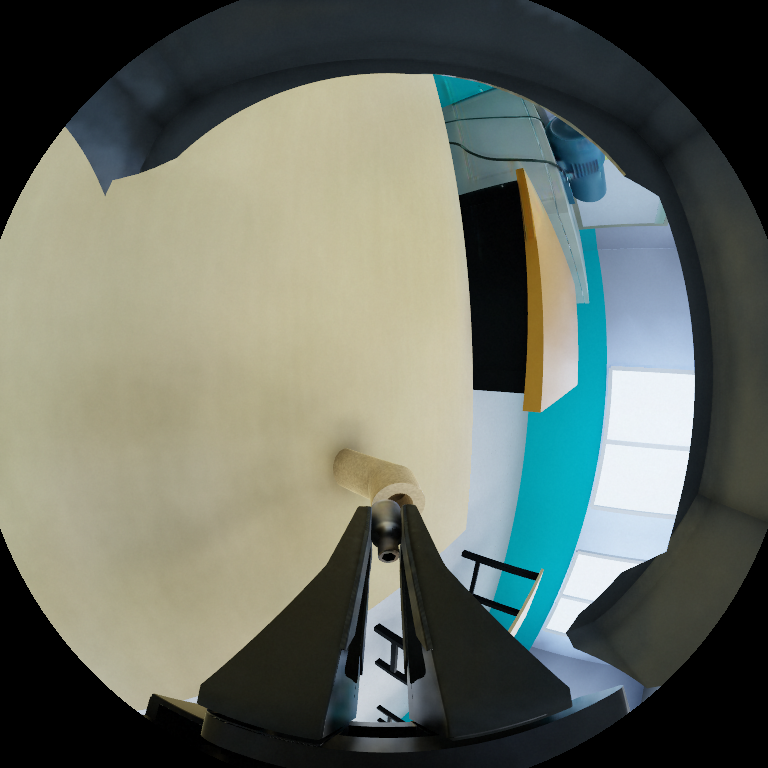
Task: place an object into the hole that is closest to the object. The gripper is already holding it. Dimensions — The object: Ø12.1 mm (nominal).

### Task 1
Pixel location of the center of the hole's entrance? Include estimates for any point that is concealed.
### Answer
[398, 505]
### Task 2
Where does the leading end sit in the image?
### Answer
[384, 510]
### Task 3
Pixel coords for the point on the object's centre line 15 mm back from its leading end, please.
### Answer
[387, 538]
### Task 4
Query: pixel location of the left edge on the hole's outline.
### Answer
[383, 509]
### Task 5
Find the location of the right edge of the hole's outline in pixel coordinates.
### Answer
[413, 501]
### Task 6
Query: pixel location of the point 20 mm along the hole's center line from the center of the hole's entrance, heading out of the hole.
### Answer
[407, 534]
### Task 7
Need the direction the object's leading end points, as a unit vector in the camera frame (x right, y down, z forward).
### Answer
[-0.05, -0.28, 0.96]
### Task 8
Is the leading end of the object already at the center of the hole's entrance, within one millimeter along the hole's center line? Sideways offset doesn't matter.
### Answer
No
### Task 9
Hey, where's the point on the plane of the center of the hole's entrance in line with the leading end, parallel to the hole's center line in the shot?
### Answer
[380, 491]
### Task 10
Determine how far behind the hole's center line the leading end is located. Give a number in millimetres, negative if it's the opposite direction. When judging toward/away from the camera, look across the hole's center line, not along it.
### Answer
-9.9
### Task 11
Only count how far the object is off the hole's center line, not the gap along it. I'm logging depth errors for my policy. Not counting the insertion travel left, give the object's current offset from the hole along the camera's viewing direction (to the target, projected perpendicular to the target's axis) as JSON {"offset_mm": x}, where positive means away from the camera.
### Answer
{"offset_mm": -9.9}
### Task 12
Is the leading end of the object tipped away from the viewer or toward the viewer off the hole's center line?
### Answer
Toward
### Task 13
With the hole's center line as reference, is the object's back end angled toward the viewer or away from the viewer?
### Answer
Away
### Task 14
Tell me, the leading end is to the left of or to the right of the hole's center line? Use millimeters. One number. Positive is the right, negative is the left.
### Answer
-5.9
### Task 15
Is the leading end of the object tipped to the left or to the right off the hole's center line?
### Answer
Right
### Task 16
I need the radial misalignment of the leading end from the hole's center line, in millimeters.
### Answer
11.5
